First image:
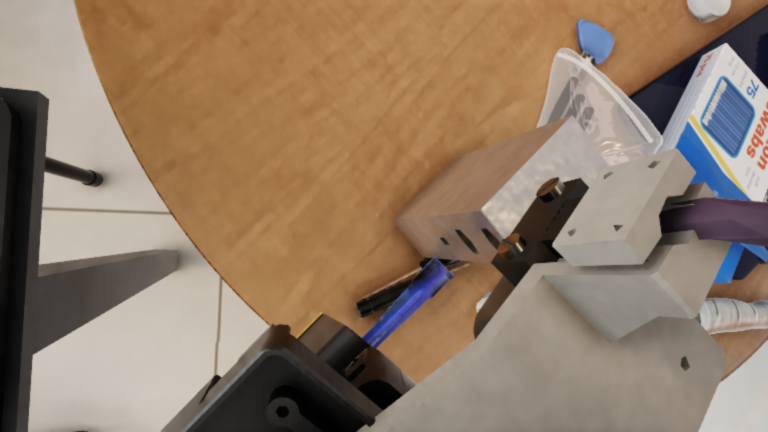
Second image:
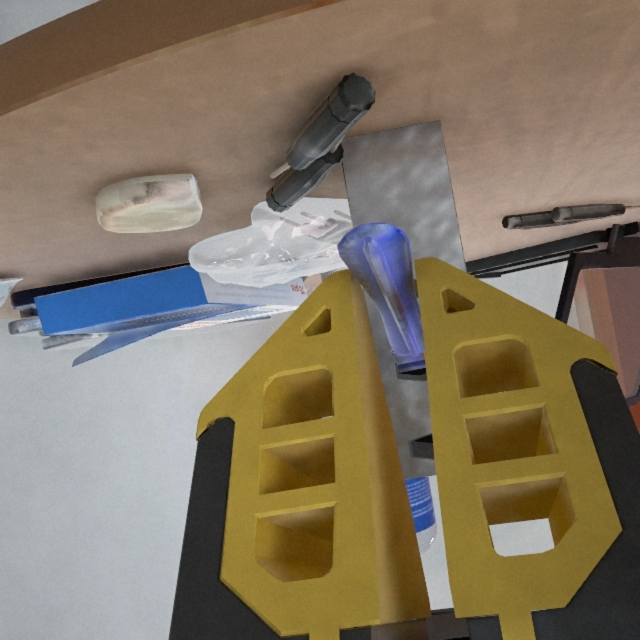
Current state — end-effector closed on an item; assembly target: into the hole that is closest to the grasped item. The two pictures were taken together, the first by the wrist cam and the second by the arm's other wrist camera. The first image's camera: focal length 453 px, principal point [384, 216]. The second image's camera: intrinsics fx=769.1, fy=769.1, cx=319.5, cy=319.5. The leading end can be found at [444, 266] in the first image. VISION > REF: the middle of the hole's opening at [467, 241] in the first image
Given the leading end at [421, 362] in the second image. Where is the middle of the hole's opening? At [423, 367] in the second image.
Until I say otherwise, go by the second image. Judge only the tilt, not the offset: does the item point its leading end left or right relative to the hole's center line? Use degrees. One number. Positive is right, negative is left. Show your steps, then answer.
Leading end at [421, 362]
50 mm back along its center line: [394, 298]
If it were straight, that would be at [433, 368]
The difference has a component of 38.2 px left
At about 5.57 px/mm, that's 38.2 / 5.57 = 6.9 mm
Its rear end leans asin(6.9 / 50) = 8° that way, so its leading end points right
=> 8

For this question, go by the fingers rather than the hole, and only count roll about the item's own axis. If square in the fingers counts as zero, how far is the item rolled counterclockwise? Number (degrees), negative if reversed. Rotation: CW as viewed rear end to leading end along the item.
1

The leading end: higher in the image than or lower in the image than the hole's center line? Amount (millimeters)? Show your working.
Leading end at [421, 362], hole at [423, 367]
Gap along the axis ≈ 13.9 mm
Pushed straight in, it lands at [418, 361]
Its miss has a component of 5.9 px up in the image
Scale that way ≈ 3.83 px/mm
Offset = 5.9 / 3.83 = 1.5 mm
=> 1.5 mm higher

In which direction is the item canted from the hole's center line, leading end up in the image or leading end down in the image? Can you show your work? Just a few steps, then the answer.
Leading end at [421, 362]
50 mm back along its center line: [394, 298]
If it were straight, that would be at [433, 368]
The difference has a component of 70.3 px up in the image
At about 5.53 px/mm, that's 70.3 / 5.53 = 12.7 mm
Its rear end leans asin(12.7 / 50) = 15° that way, so its leading end points down in the image
=> Down

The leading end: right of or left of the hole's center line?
Left

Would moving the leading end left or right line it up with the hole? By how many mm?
1.3 mm right
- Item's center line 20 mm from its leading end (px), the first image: [410, 301]
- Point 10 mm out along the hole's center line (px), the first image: [451, 258]
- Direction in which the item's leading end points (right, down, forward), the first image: [0.70, -0.72, -0.02]
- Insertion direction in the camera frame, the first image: [0.70, -0.66, 0.27]
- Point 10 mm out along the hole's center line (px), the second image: [425, 368]
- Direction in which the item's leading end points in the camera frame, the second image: [0.22, 0.29, 0.93]
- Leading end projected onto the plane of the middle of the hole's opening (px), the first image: [466, 243]
